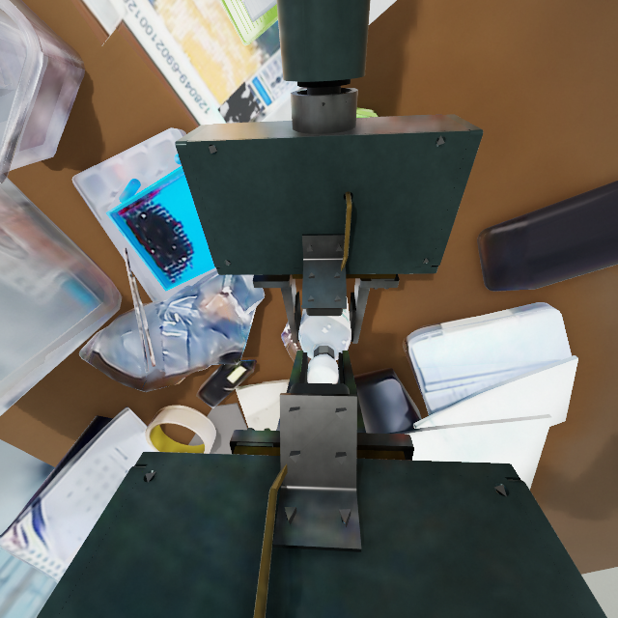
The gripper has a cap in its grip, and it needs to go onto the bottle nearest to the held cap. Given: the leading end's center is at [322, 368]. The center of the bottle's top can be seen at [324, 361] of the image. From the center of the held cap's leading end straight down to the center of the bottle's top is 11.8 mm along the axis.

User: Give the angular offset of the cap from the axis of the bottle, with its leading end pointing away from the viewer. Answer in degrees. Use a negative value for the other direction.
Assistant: +7.9

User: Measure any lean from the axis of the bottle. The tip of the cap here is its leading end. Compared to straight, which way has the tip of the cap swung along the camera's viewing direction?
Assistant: Away from the camera

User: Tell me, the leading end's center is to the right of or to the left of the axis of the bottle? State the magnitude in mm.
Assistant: 0.7 mm left
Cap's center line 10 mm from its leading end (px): [322, 376]
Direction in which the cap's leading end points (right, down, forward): [0.07, -0.35, 0.94]
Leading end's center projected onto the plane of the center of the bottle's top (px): [323, 358]
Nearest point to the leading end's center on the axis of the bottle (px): [323, 371]
